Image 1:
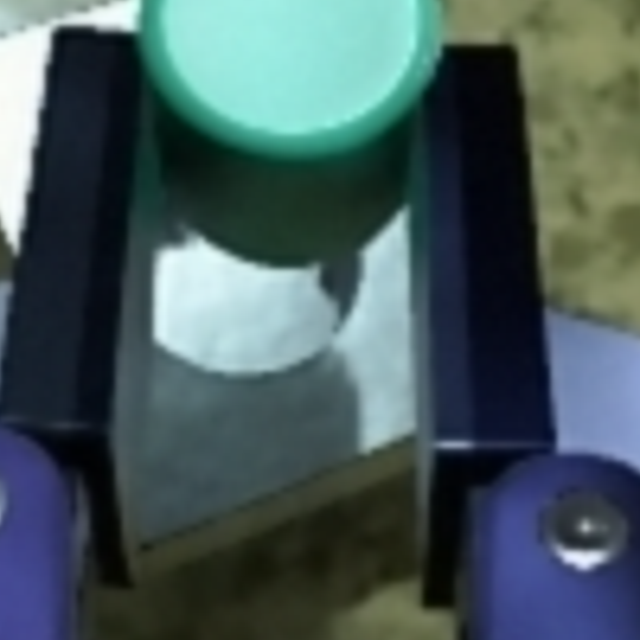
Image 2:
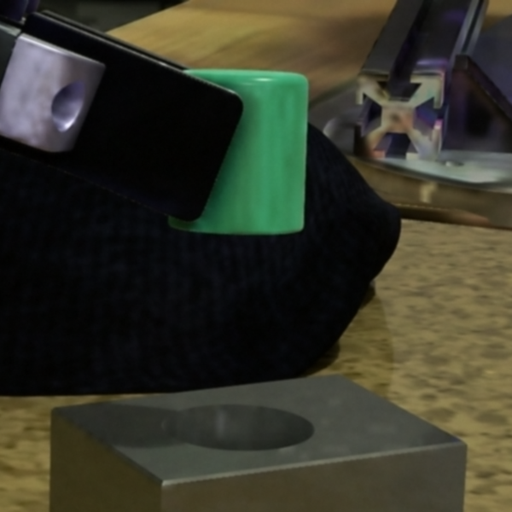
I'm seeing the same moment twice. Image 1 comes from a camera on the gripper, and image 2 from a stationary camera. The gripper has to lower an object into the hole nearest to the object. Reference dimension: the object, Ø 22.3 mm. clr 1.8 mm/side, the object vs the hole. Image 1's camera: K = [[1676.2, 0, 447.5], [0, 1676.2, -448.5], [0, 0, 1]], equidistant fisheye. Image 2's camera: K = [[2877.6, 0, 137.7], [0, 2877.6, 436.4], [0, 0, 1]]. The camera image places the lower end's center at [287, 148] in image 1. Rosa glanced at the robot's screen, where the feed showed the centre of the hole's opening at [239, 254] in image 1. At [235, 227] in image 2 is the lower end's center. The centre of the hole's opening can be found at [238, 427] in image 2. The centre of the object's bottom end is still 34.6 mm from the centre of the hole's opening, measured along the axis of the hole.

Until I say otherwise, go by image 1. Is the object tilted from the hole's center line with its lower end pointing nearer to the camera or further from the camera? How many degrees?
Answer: further, 2.3°

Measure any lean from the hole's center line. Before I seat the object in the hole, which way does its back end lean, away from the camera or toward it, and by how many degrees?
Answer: Toward the camera, by 2.3 degrees.

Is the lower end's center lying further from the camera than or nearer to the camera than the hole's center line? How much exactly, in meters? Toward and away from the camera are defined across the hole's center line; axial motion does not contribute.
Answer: nearer, 0.0015 m

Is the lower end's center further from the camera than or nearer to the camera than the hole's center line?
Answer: nearer

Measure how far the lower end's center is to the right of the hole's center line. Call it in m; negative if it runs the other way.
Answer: 0.0006

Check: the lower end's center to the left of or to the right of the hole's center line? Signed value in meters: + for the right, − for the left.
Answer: 0.0006

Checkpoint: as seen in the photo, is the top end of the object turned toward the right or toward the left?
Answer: left
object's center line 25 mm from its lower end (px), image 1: [288, 18]
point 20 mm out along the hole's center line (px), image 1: [264, 189]
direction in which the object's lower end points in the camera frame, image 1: [-0.08, 0.68, 0.73]
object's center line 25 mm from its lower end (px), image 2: [241, 76]
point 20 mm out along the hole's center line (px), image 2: [242, 313]
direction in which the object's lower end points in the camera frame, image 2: [-0.03, 0.99, 0.17]
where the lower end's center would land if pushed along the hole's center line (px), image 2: [228, 426]
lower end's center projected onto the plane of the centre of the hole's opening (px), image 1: [239, 269]
